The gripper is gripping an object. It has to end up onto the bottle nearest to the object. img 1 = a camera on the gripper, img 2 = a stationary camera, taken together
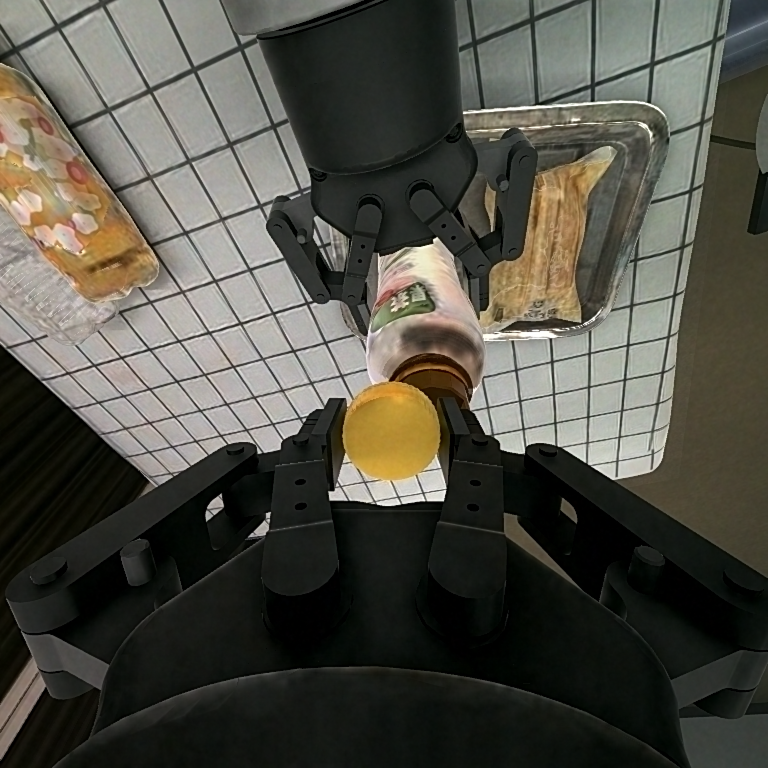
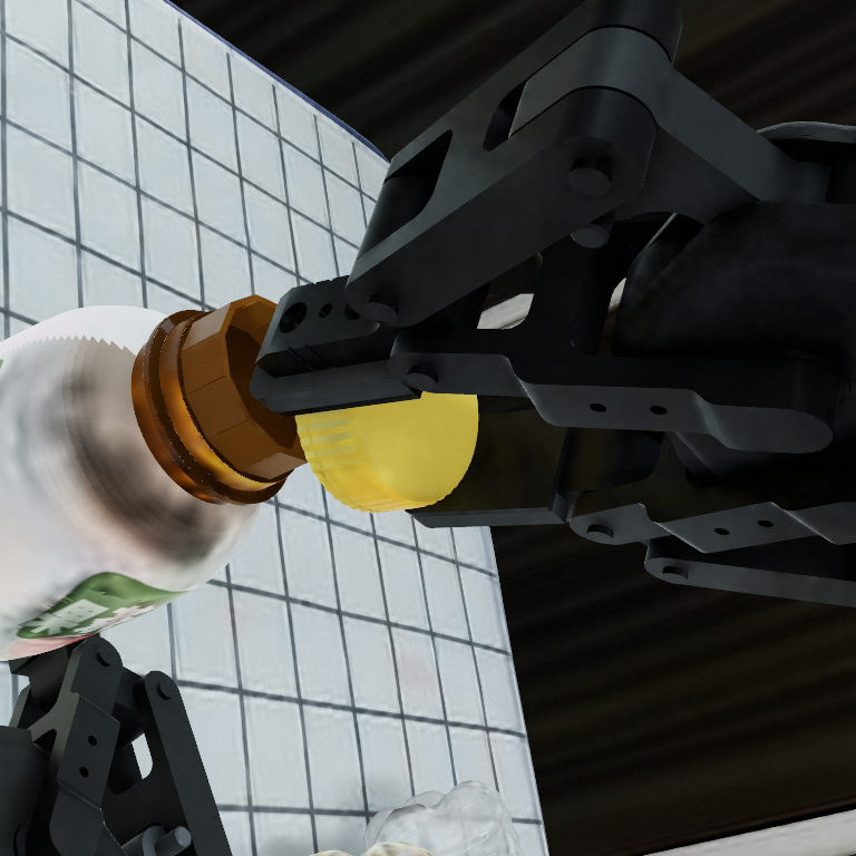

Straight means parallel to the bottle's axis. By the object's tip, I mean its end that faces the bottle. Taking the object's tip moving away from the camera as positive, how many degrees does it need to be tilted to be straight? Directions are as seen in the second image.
-13°

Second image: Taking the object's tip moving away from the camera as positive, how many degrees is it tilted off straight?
13°

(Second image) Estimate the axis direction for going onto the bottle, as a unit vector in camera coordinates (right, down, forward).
[-0.81, 0.35, 0.47]

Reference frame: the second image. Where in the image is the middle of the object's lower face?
[366, 412]

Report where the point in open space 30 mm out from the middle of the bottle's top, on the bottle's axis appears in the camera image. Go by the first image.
[437, 469]

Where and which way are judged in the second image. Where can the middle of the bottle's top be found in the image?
[282, 376]

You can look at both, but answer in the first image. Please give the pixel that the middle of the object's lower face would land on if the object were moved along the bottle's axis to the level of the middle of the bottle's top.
[391, 414]

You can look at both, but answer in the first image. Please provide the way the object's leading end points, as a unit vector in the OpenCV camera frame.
[0.03, -0.34, 0.94]

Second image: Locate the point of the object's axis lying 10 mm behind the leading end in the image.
[405, 406]

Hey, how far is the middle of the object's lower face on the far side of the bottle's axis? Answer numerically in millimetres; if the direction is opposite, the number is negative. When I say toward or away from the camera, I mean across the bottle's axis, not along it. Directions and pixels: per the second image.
11.5

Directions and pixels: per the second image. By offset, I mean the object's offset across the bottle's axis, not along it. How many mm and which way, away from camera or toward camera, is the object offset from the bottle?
11.5 mm away from the camera.

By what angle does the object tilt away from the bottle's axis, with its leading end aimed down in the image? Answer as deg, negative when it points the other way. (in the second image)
-11

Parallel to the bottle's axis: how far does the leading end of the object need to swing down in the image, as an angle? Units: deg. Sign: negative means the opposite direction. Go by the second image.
11

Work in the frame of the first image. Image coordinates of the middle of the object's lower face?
[391, 425]

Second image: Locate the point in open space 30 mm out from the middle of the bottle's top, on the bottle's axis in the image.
[409, 315]

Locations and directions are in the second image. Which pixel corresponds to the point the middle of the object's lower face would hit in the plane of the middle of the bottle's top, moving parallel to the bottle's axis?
[340, 423]

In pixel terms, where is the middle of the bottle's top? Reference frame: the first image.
[431, 415]

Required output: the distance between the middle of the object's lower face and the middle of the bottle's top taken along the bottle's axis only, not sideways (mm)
6.7 mm

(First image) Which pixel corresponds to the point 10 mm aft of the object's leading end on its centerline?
[391, 436]
